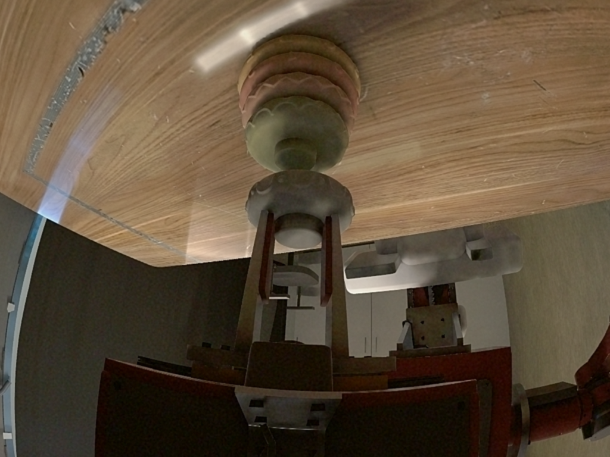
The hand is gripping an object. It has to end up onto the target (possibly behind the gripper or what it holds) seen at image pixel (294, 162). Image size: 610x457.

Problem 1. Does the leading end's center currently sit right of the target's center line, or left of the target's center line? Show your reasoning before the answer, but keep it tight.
Leading end at (300, 198), target at (294, 162)
Gap along the axis ≈ 22.6 mm
Pushed straight on, it lands at (302, 167)
Its miss has a component of 8.6 px right
Scale that way ≈ 1.63 px/mm
Offset = 8.6 / 1.63 = 5.3 mm
=> right
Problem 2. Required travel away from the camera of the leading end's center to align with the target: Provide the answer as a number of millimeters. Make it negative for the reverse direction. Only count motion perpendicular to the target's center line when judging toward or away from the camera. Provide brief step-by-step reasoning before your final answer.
Leading end at (300, 198), target at (294, 162)
Gap along the axis ≈ 22.6 mm
Pushed straight on, it lands at (302, 167)
Its miss has a component of 4.6 px away from the camera
Scale that way ≈ 0.98 px/mm
Offset = 4.6 / 0.98 = 4.7 mm
=> -4.7
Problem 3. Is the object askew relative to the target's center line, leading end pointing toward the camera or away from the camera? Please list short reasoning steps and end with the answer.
If it were straight, the object would be seen about 59° from end-on
It's seen about 55° from end-on
Its back end leans 59 - 55 = 4° toward the camera, so its leading end points away from the camera
=> away
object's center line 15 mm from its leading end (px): (299, 220)
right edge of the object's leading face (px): (347, 202)
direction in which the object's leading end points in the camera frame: [0.04, -0.88, 0.48]
